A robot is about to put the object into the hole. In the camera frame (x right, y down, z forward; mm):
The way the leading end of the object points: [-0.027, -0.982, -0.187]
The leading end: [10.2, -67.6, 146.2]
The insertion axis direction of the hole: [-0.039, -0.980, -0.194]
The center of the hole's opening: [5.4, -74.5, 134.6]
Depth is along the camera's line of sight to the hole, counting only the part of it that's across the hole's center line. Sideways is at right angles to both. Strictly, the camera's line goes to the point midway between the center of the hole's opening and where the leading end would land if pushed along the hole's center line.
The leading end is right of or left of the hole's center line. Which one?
Right

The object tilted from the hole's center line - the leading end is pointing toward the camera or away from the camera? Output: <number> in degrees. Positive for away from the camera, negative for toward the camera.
0.5

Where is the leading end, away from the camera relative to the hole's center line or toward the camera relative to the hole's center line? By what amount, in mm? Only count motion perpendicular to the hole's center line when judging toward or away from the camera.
10.3 mm away

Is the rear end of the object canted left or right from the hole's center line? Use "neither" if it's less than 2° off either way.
neither
